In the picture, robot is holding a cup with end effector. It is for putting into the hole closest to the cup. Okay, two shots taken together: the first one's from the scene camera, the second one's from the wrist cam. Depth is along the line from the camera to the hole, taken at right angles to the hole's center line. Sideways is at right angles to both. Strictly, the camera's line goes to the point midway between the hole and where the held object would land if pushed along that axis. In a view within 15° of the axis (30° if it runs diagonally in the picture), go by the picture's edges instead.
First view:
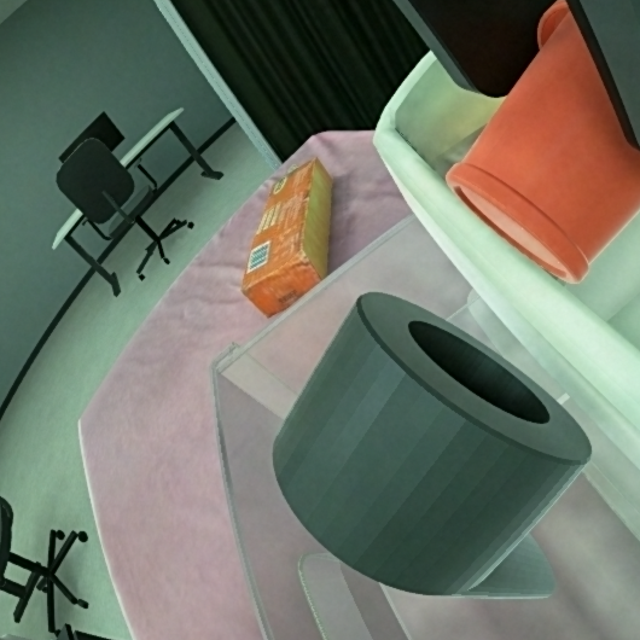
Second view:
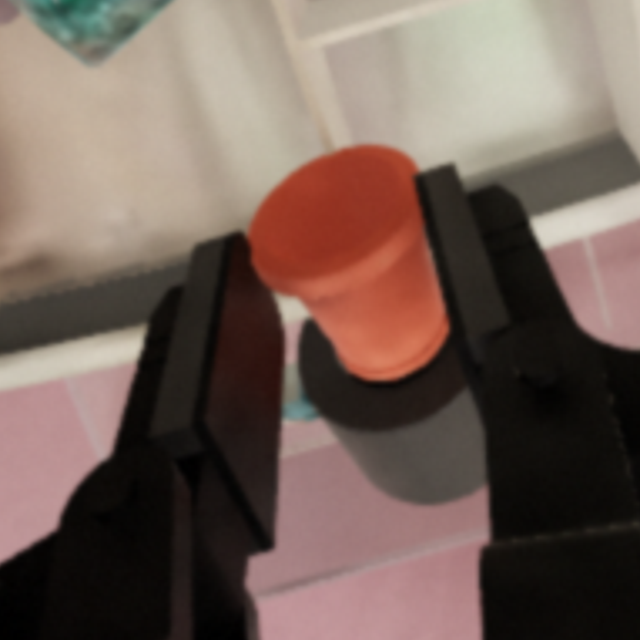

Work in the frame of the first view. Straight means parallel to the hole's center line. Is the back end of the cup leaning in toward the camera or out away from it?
away
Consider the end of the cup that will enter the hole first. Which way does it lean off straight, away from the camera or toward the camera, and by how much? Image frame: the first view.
Toward the camera, 4°
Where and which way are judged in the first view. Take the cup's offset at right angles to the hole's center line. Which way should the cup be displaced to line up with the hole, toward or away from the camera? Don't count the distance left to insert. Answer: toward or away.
away
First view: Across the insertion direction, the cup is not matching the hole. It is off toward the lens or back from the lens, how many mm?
Toward the lens, 15.2 mm.
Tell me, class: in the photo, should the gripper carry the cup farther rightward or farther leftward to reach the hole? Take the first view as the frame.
It should carry it farther rightward.
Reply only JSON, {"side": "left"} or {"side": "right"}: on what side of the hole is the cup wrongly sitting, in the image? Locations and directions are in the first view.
{"side": "left"}
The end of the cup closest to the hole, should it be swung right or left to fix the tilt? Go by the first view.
It should be swung right.
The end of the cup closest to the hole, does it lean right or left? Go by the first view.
It leans left.
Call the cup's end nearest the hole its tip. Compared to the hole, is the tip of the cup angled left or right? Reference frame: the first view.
Left.
